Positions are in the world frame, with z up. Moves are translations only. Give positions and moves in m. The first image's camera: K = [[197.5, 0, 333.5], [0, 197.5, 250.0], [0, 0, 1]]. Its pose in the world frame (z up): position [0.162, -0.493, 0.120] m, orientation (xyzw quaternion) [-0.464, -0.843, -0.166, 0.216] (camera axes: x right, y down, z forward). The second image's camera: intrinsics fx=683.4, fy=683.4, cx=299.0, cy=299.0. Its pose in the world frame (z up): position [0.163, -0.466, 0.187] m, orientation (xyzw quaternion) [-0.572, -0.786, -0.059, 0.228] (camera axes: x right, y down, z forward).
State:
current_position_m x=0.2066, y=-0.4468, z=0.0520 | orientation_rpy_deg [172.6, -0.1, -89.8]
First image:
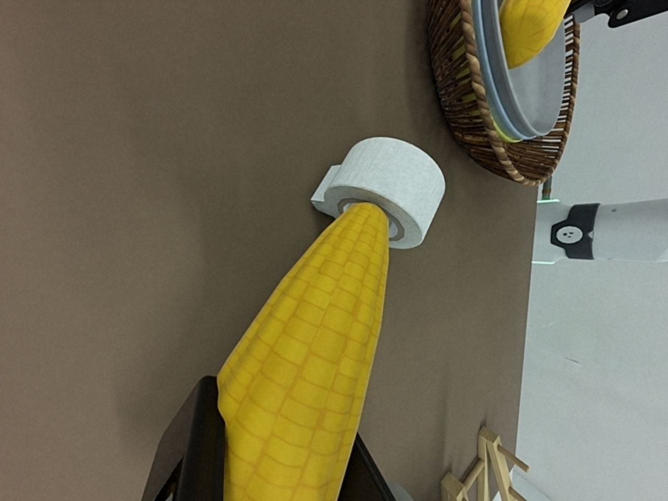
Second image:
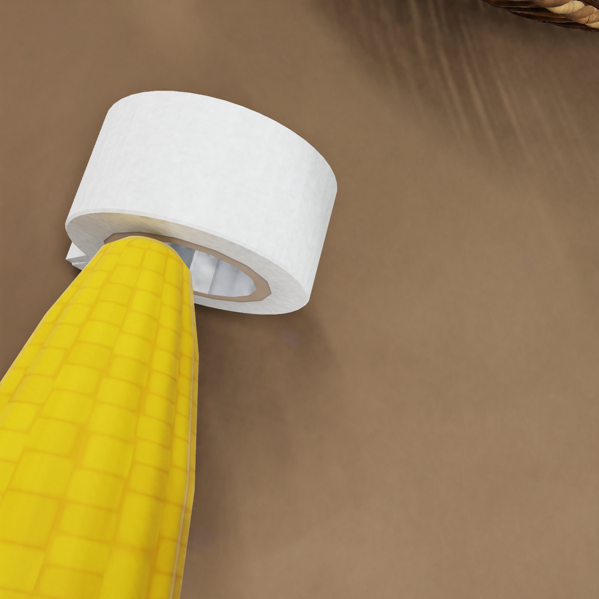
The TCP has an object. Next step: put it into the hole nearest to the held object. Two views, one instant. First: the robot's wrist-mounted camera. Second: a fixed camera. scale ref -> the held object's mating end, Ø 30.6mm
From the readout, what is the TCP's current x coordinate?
0.2066 m

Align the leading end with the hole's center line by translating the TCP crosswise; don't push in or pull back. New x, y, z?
x=0.2066, y=-0.4352, z=0.0383

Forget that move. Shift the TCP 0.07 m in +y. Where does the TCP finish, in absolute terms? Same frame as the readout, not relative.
x=0.2066, y=-0.3768, z=0.0520
